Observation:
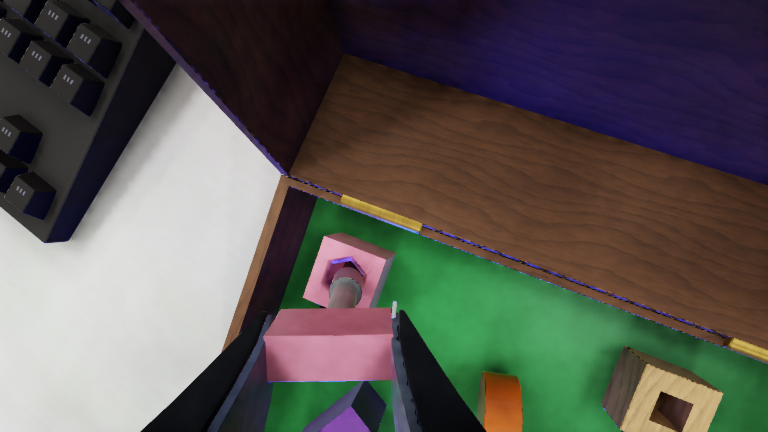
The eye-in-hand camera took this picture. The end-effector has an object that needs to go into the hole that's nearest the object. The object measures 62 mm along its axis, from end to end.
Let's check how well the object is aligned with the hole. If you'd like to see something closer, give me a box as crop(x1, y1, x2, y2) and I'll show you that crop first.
crop(300, 240, 420, 360)
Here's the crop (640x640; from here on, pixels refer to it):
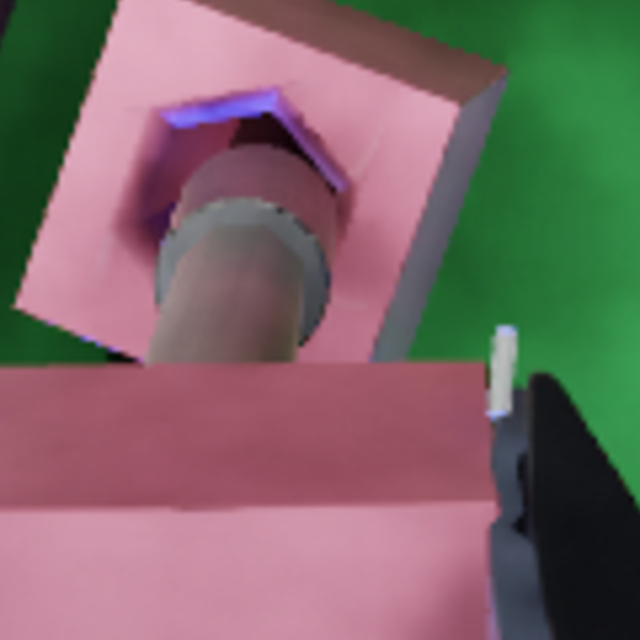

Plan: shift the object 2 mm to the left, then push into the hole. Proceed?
Not yet. Tilt the object's rear end 10 degrees to the left and 7 degrees toward the top of the picture, pivoting on its leading end. Then make that move, and push it straight in.

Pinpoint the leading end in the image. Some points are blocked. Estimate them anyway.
[256, 222]

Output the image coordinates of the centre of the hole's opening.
[233, 209]

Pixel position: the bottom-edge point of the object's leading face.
[257, 300]

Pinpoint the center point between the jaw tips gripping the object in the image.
[185, 461]

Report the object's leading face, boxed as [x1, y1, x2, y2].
[176, 144, 337, 300]

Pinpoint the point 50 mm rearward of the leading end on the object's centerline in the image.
[183, 518]

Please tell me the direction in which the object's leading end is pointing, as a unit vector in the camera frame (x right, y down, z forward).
[-0.01, -0.13, 0.99]

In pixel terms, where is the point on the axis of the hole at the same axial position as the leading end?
[223, 215]

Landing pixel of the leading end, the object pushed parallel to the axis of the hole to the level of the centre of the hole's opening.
[266, 216]

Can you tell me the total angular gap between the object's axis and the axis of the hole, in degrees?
12 degrees
